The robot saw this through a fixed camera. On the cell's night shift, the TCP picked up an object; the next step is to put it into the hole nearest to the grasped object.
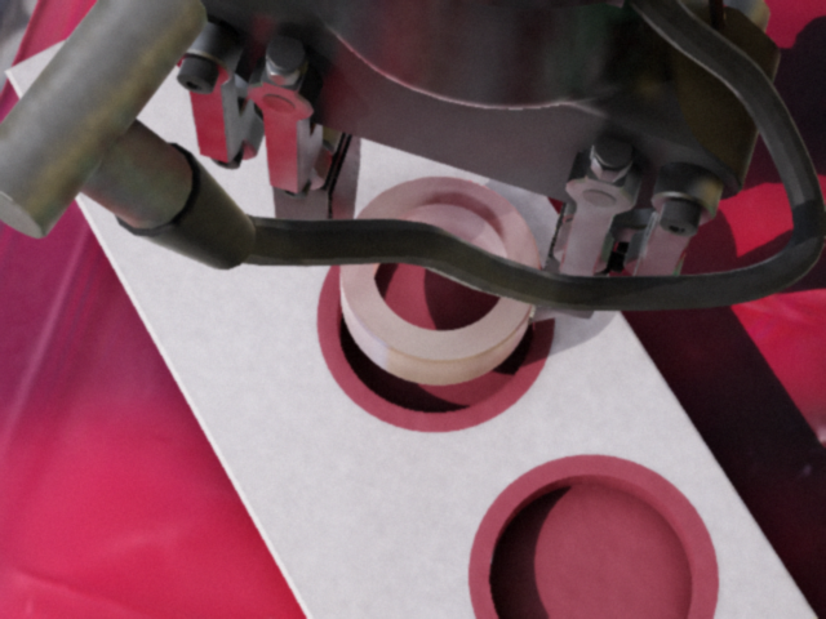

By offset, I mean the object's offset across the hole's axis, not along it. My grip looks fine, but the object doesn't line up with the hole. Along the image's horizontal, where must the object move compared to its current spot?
To the left of it.

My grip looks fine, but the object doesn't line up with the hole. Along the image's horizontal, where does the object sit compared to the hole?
To the right of it.

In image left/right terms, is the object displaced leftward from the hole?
No

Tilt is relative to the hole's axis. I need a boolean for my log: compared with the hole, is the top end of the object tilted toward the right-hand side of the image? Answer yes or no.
yes

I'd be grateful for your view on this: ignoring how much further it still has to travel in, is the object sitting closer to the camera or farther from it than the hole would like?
farther
